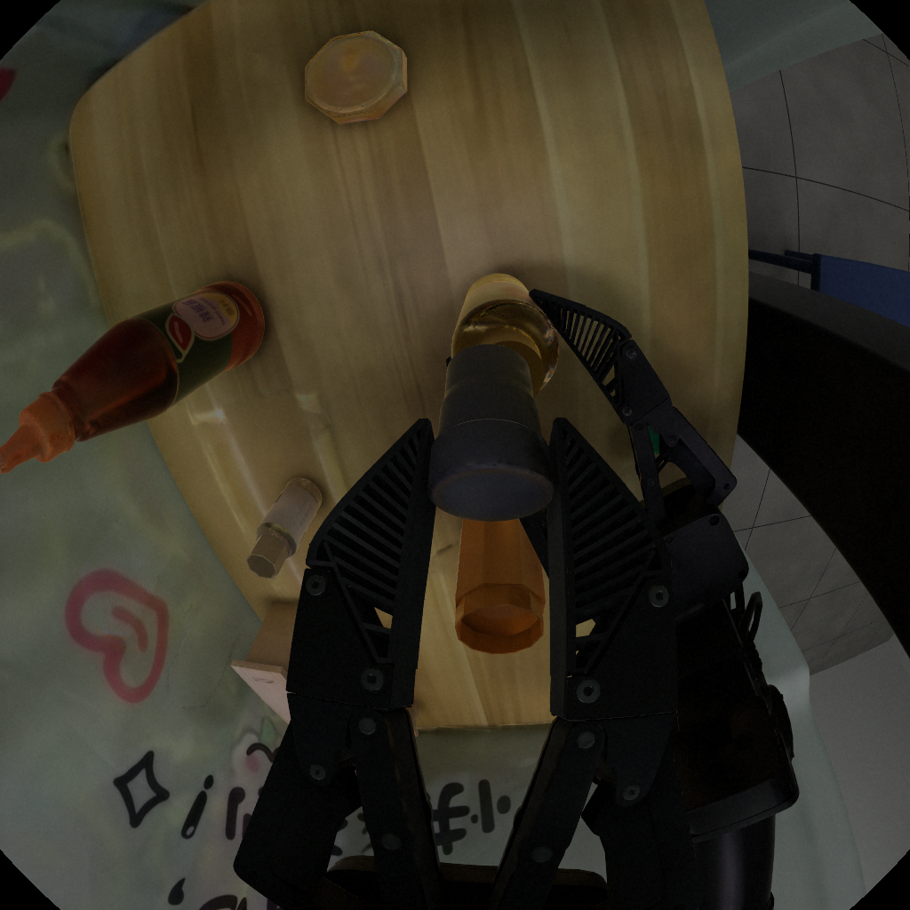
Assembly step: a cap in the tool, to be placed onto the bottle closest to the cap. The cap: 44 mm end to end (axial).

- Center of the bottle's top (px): [508, 374]
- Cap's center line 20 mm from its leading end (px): [488, 423]
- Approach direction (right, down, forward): [0.07, -0.51, 0.86]
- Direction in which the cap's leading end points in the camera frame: [0.04, -0.85, 0.53]
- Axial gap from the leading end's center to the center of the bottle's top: 10.3 mm
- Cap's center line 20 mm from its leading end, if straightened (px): [488, 397]
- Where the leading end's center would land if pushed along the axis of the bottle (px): [488, 363]
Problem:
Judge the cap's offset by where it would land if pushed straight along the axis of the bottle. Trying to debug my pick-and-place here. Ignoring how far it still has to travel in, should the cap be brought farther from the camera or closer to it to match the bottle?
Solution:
Farther
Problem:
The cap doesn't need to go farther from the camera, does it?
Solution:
Yes, it does.
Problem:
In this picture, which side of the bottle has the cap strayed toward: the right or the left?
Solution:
It has strayed toward the left.
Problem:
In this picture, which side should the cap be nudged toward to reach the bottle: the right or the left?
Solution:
It should be nudged toward the right.
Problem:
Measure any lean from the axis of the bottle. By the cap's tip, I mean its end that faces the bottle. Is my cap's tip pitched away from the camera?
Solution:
No.
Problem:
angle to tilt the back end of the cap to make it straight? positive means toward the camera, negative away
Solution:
+28°
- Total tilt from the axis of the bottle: 28°
